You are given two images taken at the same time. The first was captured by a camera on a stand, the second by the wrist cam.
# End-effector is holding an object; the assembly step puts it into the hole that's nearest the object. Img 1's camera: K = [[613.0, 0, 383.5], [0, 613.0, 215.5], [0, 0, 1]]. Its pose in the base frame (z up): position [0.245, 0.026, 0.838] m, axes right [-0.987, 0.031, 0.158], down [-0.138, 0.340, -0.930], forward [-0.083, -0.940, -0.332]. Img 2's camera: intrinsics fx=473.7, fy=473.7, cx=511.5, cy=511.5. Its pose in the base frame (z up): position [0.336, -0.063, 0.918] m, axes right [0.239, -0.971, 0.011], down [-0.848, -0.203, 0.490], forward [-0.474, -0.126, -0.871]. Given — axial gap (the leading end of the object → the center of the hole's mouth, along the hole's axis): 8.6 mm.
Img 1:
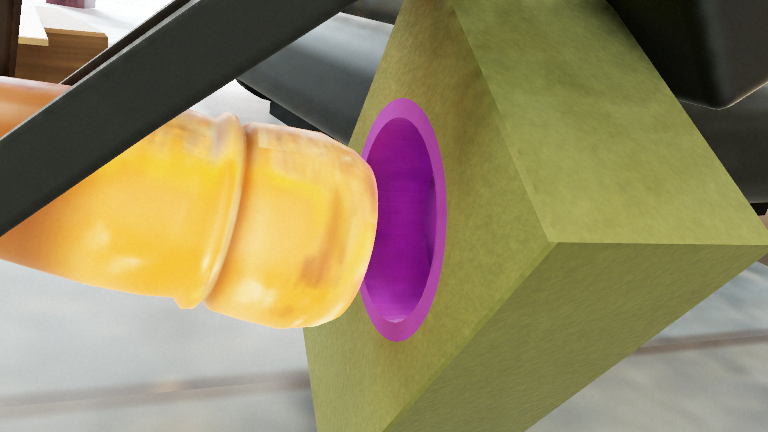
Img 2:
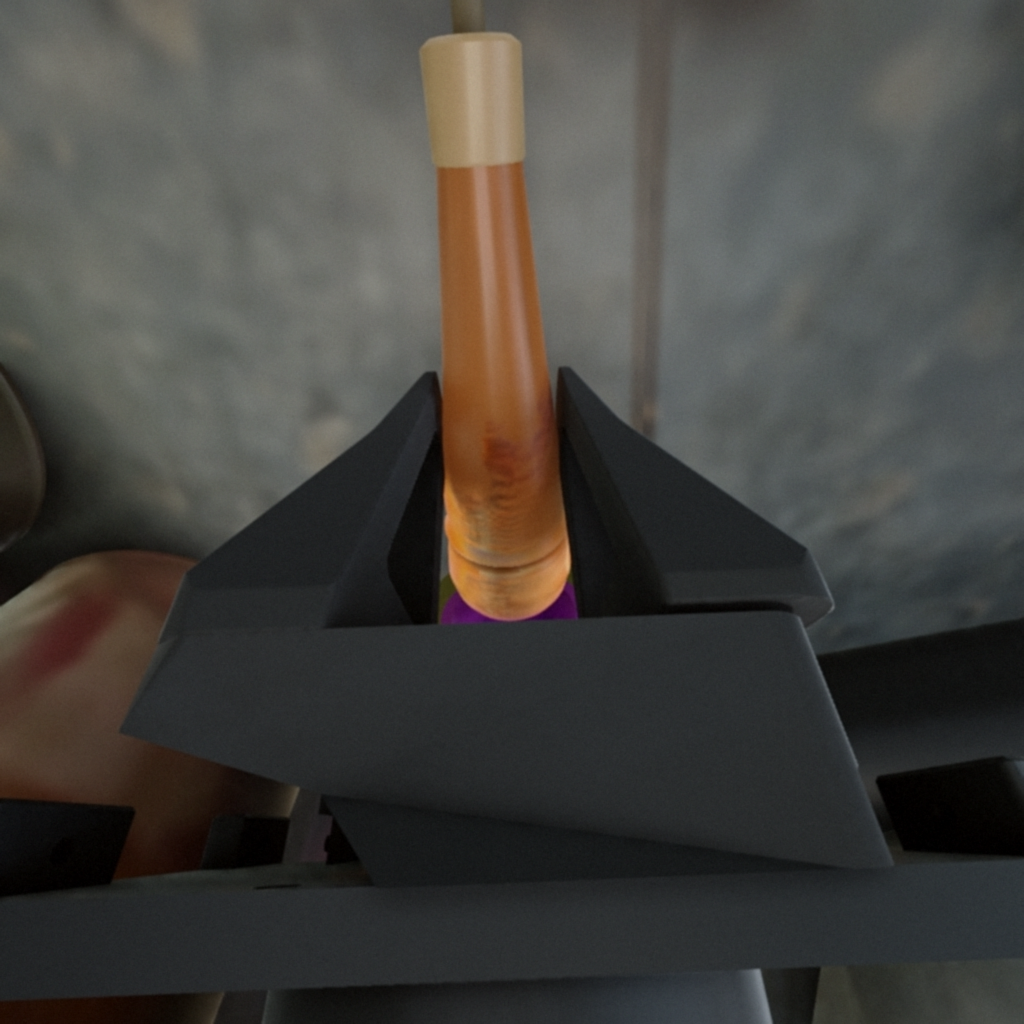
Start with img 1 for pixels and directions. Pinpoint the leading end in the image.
(347, 240)
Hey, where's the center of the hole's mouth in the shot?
(391, 219)
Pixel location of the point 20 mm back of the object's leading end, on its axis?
(248, 218)
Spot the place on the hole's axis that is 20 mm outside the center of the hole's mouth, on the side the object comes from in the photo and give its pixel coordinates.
(293, 216)
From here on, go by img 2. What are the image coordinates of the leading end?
(511, 583)
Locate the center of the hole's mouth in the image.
(513, 612)
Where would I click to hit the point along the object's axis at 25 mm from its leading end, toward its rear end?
(507, 527)
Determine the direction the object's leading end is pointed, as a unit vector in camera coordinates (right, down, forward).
[0.05, 0.76, 0.65]
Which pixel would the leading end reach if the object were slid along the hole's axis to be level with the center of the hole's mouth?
(513, 603)
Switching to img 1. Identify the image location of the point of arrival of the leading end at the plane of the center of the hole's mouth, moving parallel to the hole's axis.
(387, 240)
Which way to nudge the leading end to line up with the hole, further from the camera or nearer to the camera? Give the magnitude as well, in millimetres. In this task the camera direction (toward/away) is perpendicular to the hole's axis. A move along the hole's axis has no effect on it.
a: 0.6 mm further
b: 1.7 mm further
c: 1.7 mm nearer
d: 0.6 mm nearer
c
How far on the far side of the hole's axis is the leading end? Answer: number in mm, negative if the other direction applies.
+1.7
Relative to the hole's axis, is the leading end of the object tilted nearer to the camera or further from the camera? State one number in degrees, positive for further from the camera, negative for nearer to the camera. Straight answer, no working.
+3
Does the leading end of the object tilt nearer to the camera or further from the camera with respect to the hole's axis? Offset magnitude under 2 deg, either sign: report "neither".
Further
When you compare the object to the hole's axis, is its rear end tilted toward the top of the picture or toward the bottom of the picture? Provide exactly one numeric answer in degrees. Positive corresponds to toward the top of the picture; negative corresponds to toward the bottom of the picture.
+11
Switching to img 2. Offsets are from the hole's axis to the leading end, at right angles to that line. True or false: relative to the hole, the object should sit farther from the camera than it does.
False
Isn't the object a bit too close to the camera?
No
